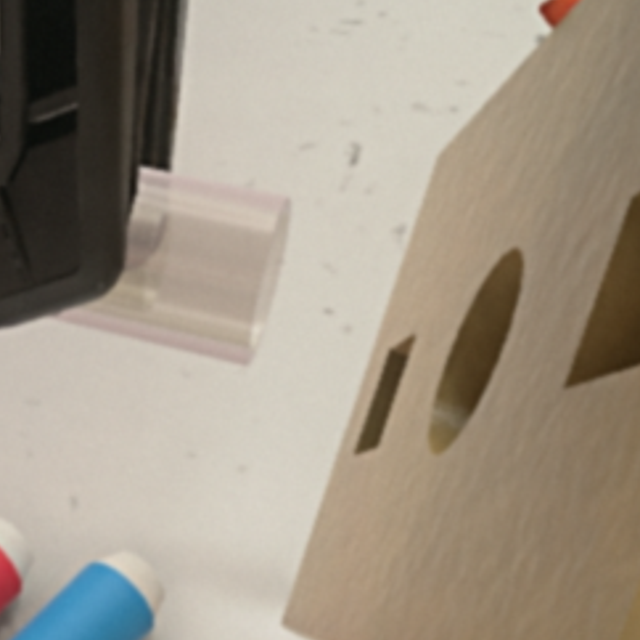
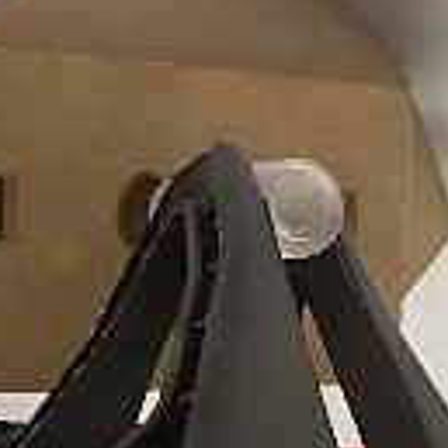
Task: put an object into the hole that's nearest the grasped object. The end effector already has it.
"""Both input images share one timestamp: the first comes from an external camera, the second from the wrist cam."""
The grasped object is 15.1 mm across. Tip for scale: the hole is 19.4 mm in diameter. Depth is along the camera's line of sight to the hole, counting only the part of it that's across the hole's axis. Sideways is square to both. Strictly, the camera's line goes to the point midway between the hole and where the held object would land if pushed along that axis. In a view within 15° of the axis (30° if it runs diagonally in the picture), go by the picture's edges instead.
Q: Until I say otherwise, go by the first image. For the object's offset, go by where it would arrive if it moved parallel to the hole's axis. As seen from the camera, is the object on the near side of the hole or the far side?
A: near

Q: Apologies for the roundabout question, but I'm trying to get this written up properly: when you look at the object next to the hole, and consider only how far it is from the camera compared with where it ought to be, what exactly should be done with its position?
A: Move it farther from the camera

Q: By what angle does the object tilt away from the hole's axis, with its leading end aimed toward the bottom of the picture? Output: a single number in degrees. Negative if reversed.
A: -5.1

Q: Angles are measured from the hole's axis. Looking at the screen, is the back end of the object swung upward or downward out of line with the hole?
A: downward

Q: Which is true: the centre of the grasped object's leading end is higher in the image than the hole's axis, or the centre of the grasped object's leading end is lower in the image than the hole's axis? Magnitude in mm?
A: 0 mm

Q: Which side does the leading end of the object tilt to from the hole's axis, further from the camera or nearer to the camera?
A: nearer

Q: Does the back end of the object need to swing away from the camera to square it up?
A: No
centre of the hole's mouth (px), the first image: (472, 353)
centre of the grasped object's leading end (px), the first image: (269, 283)
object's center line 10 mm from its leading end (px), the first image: (164, 260)
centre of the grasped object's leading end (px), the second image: (186, 216)
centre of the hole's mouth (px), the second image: (163, 215)
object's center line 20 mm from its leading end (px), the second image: (245, 212)
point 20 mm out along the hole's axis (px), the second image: (194, 216)
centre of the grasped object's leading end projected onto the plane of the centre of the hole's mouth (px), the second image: (155, 215)
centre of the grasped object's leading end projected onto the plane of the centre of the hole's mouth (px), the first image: (478, 351)
